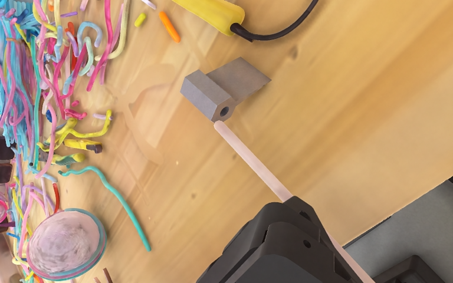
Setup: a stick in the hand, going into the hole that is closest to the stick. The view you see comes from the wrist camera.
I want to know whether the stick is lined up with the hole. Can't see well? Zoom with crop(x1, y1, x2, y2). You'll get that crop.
crop(160, 70, 260, 170)
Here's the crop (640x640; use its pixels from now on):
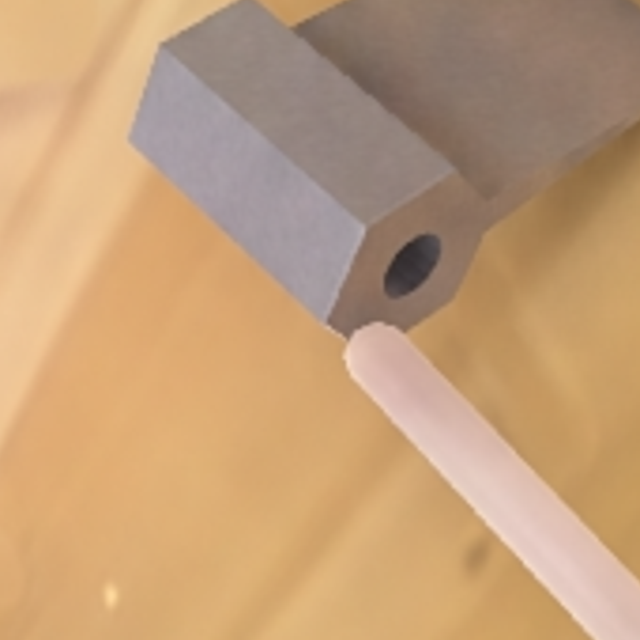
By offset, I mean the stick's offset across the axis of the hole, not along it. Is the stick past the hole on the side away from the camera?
No
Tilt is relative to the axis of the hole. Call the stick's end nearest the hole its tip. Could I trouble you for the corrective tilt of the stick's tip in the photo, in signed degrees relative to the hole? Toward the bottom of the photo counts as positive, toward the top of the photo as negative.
+4°
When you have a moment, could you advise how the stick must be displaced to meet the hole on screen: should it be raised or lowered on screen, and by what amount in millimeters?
Raised, 10.4 mm
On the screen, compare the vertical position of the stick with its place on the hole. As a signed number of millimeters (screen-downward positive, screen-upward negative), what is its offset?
+10.4 mm
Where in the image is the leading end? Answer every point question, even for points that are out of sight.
(359, 335)
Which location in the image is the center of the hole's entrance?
(412, 266)
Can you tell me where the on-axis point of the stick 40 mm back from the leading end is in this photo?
(581, 575)
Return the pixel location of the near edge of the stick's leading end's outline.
(349, 327)
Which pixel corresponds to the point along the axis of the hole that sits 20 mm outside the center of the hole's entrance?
(524, 365)
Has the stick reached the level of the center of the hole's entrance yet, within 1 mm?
no
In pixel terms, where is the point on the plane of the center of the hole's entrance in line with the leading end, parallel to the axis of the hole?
(336, 314)
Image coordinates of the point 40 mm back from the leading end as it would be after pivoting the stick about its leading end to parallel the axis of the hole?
(596, 556)
